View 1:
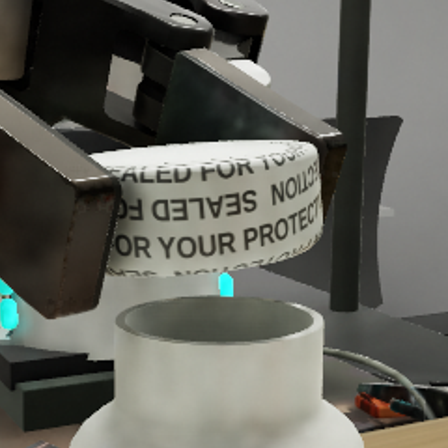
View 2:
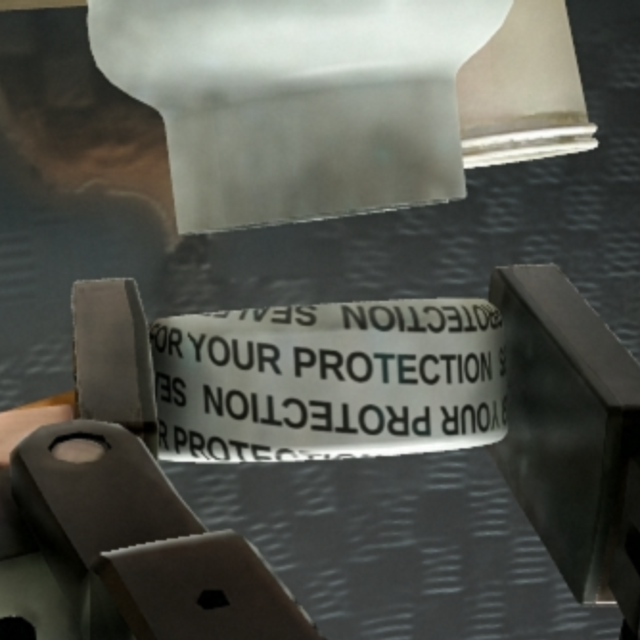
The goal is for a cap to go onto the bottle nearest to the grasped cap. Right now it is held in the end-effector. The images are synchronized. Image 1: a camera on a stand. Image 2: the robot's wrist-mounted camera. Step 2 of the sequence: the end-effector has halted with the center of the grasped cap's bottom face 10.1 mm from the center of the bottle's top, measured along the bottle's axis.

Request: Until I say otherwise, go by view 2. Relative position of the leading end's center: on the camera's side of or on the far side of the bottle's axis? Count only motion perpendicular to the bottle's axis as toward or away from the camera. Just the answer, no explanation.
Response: Camera's side
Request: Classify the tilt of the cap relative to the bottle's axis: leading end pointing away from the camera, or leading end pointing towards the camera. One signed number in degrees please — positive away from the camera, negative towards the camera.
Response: 4
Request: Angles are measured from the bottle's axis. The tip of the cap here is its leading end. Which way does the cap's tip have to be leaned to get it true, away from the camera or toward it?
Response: Toward
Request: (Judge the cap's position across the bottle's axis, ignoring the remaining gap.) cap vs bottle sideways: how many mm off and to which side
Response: 1.6 mm, left
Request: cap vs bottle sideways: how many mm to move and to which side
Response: 1.6 mm, right
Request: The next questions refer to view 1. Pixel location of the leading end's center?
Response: (195, 251)
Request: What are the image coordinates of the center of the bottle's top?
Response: (220, 317)
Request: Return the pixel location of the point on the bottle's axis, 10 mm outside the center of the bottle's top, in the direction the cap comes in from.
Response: (220, 253)
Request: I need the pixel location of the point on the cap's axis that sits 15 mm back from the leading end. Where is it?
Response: (186, 154)
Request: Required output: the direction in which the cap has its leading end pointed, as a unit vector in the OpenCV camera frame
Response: [0.06, 0.98, 0.16]
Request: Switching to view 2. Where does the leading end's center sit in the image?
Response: (316, 310)
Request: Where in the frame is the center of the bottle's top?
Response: (320, 217)
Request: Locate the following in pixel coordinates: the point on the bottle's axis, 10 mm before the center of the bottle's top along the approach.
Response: (330, 306)
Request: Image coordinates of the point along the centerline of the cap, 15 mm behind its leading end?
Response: (323, 446)
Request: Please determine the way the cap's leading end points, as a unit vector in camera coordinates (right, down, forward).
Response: [-0.06, -1.00, -0.03]
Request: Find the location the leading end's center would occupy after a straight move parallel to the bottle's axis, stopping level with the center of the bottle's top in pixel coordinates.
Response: (306, 218)
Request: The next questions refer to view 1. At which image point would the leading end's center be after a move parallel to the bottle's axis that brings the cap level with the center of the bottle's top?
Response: (194, 315)
